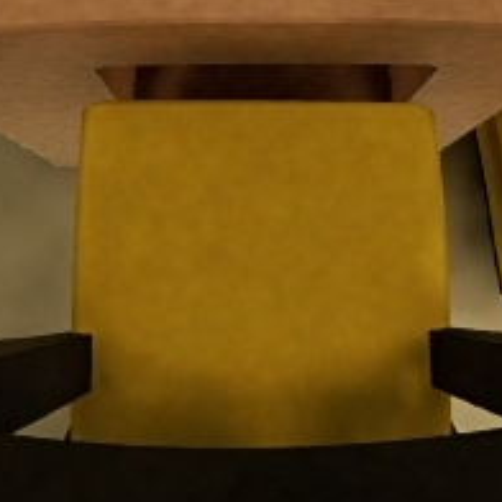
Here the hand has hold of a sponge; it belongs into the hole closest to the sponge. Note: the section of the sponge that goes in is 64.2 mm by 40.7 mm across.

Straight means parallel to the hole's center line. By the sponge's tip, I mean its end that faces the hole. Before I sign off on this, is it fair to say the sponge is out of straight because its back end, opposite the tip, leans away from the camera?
No

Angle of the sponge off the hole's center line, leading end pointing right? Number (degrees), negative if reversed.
0

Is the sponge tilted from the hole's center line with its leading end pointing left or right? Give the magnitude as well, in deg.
0°

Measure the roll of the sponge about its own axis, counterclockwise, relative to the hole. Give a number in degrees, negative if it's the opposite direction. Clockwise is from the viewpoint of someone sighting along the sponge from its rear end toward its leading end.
0

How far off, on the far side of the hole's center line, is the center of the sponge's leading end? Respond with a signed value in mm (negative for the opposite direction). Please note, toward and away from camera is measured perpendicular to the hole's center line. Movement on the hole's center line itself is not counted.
-1.7
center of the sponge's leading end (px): (257, 130)
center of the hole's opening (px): (265, 96)
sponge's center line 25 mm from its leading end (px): (258, 251)
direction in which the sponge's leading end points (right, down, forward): [-0.01, -0.96, 0.29]
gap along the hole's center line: 7.8 mm
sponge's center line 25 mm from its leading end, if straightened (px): (259, 251)
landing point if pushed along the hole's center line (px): (257, 94)
